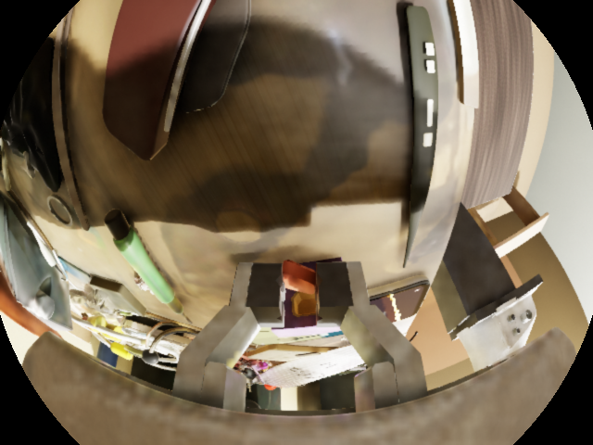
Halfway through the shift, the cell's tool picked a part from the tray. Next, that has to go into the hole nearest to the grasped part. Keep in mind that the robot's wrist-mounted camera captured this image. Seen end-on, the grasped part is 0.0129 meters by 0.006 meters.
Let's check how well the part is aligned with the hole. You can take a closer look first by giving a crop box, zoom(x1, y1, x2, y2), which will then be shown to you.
zoom(260, 240, 360, 340)
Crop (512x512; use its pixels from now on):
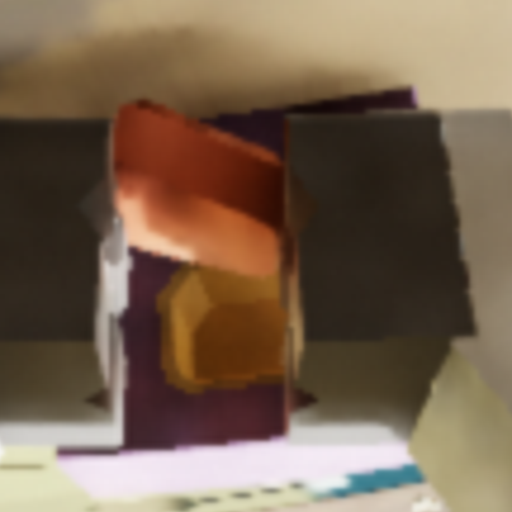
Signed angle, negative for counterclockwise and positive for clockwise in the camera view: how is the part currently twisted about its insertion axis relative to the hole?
20°
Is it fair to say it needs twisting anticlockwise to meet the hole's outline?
Yes
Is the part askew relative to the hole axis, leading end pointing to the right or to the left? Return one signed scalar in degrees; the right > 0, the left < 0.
-5
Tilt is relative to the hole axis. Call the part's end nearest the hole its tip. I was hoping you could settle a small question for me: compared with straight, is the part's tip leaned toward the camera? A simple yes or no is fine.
No
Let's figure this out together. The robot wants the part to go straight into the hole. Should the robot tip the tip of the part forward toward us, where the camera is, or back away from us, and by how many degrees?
Forward toward us, 5 degrees.
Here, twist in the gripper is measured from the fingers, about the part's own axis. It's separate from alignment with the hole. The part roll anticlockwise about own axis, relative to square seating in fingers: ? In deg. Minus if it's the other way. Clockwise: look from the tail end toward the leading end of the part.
-18
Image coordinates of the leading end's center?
[206, 234]
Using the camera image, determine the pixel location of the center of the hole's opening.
[275, 314]
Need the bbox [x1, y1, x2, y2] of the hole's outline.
[172, 248, 383, 382]
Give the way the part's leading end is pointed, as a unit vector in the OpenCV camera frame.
[0.09, 0.66, 0.74]
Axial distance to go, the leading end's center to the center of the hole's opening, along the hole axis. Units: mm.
16.9 mm
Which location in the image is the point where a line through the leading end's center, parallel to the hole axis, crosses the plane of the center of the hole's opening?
[242, 322]
